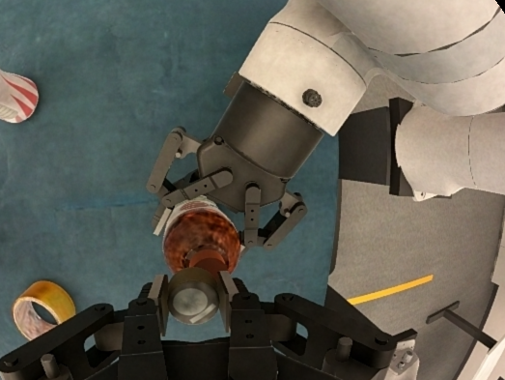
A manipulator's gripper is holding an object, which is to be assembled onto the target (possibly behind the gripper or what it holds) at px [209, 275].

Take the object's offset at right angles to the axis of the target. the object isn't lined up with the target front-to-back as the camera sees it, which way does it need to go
forward, toward the camera

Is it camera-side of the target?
No.

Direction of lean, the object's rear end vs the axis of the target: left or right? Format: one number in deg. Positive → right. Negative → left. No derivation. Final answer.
-1.7
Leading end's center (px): [192, 289]
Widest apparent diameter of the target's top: 39 px
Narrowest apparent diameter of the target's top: 35 px
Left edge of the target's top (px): [190, 279]
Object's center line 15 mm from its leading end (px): [193, 301]
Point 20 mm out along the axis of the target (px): [213, 289]
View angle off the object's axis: 27.4 degrees
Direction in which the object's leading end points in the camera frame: [-0.05, -0.21, 0.98]
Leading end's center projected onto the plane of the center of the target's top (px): [191, 282]
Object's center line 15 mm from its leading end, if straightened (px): [194, 302]
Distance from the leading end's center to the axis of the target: 12.4 mm
